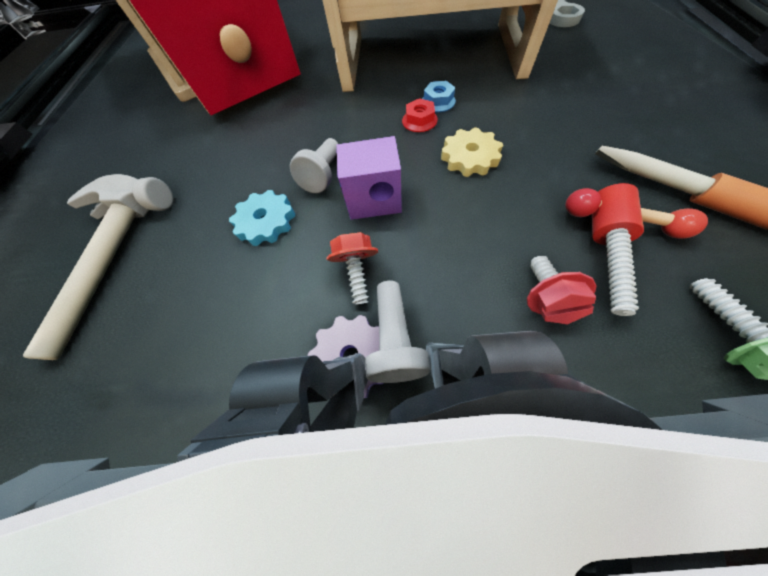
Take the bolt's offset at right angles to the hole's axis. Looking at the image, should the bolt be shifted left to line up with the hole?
No

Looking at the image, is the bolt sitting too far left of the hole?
Yes

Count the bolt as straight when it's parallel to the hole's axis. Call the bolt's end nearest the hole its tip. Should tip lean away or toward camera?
toward

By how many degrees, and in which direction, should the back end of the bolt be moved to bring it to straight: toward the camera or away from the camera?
7.0°, away from the camera

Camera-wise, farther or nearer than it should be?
Farther
